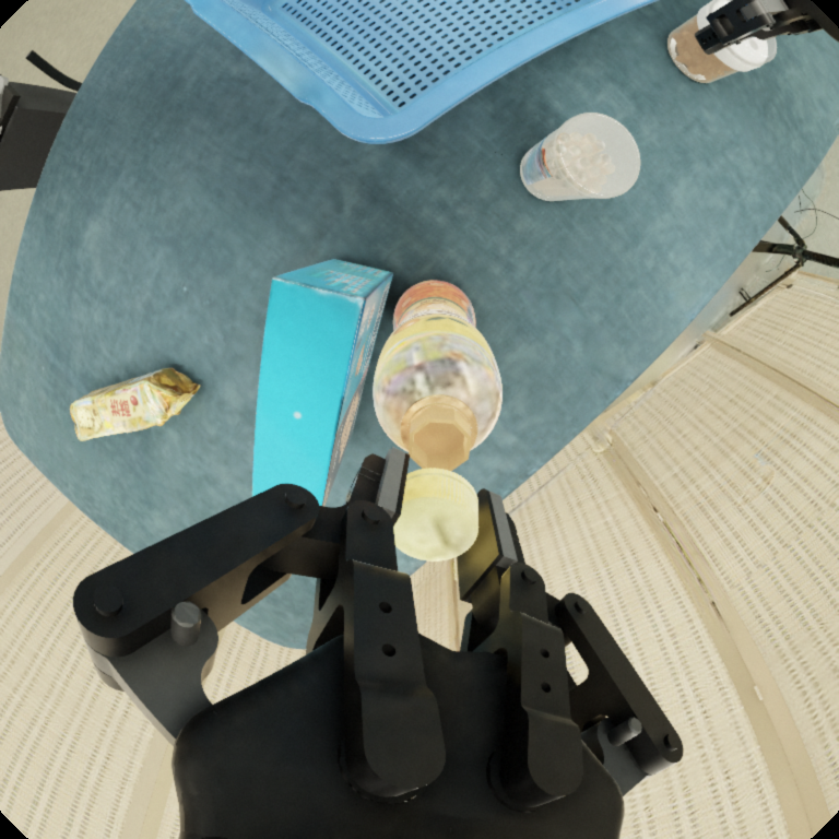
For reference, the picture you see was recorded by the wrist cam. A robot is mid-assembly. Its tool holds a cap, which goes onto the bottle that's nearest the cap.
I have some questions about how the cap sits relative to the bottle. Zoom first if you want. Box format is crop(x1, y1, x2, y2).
crop(300, 330, 520, 550)
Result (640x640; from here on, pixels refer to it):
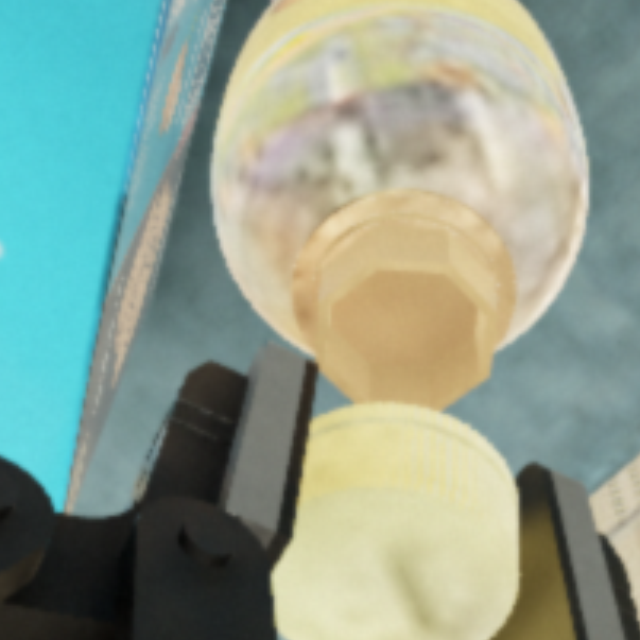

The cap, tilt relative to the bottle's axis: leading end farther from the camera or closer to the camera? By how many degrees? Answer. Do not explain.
1° closer

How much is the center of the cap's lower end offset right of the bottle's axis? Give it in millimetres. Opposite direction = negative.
-2.0

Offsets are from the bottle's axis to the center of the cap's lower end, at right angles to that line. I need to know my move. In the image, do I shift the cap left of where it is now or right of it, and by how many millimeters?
Right of it, 2.0 mm

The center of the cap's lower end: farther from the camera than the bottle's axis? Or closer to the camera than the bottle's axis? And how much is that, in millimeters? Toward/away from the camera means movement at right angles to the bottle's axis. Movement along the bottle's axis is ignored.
9.1 mm farther
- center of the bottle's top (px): (405, 340)
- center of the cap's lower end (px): (389, 506)
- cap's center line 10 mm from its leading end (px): (383, 563)
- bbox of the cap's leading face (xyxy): [261, 400, 518, 598]
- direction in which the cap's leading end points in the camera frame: [0.09, -0.46, 0.88]
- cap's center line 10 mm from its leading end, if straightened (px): (388, 562)
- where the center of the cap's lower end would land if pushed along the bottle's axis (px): (390, 398)
